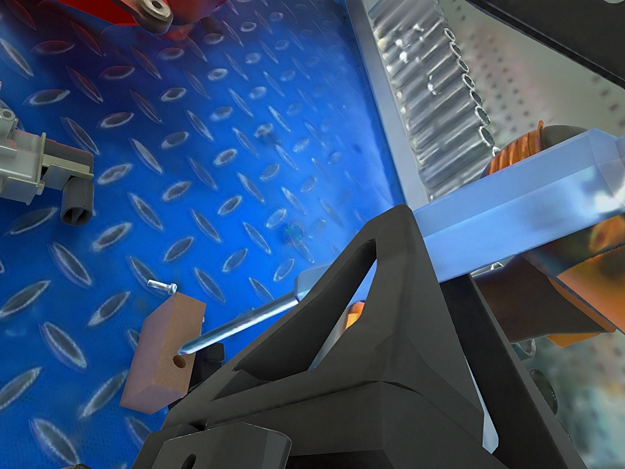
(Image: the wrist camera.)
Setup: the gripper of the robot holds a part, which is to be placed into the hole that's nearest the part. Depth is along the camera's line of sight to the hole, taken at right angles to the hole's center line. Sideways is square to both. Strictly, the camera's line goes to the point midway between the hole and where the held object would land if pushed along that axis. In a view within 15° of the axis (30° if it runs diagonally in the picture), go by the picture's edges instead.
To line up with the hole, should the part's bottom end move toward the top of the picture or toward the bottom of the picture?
Down
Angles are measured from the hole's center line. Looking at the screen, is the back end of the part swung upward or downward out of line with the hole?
downward
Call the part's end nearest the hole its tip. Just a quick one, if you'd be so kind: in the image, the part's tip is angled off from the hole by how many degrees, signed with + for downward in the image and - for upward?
-6°
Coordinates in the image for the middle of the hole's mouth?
[179, 361]
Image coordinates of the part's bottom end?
[179, 352]
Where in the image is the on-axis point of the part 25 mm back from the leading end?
[207, 340]
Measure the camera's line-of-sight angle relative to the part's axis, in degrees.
30
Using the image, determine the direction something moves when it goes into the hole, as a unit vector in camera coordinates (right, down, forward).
[-0.62, 0.47, 0.63]
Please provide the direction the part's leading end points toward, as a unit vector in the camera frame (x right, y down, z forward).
[-0.66, 0.36, 0.66]
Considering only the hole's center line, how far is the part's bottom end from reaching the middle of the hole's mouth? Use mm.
6.4 mm
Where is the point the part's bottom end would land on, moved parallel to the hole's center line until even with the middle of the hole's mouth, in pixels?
[173, 356]
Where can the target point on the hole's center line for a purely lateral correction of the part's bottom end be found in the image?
[185, 357]
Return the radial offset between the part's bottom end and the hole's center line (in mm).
3.9
